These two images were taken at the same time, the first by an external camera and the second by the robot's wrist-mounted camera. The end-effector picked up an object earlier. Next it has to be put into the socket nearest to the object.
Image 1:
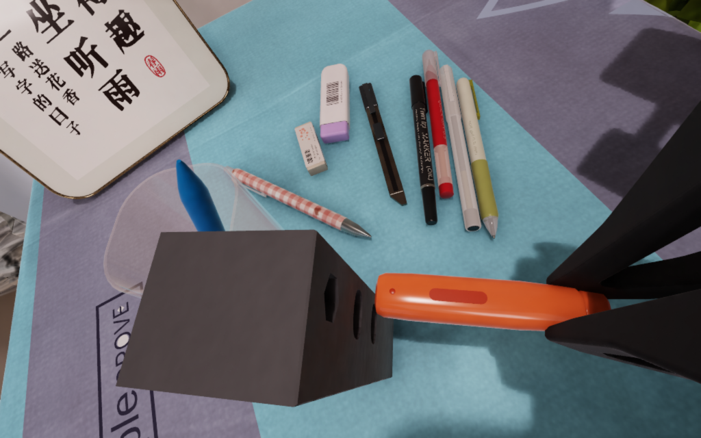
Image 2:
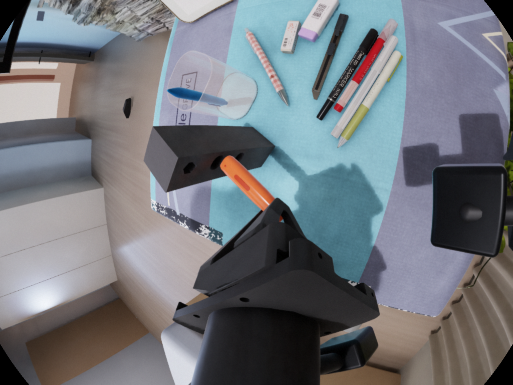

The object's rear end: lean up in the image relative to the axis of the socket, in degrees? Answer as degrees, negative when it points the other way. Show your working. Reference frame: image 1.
Leading end at [376, 294]
50 mm back along its center line: [529, 306]
If it were straight, that would be at [531, 298]
The difference has a component of 7.3 px down in the image
At about 3.21 px/mm, that's 7.3 / 3.21 = 2.3 mm
Its rear end leans asin(2.3 / 50) = 3° that way, so its leading end points up in the image
So: -3
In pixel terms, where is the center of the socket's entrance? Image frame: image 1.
[358, 314]
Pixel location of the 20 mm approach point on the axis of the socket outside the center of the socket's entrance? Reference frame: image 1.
[416, 316]
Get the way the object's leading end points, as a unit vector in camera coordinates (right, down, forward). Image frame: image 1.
[-0.98, -0.03, 0.20]
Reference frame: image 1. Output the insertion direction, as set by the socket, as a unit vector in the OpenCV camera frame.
[-0.97, 0.02, 0.24]
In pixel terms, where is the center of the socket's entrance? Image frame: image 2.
[217, 162]
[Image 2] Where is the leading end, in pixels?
[224, 160]
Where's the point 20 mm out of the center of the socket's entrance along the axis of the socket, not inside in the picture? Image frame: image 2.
[230, 177]
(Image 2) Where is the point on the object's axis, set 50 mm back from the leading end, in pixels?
[264, 200]
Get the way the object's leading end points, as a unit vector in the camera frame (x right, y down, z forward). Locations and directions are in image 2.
[-0.70, -0.69, 0.18]
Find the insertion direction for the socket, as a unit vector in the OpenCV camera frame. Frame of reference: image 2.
[-0.68, -0.69, 0.25]
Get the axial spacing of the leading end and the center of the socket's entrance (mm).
6.0 mm
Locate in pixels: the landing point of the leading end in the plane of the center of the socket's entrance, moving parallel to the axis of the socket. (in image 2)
[220, 156]
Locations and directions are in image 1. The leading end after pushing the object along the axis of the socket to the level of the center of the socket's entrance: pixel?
[359, 293]
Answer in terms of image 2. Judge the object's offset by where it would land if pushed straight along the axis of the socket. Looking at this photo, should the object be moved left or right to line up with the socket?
It should be moved left.
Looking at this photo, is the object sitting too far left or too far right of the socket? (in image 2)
It's sitting too far right.
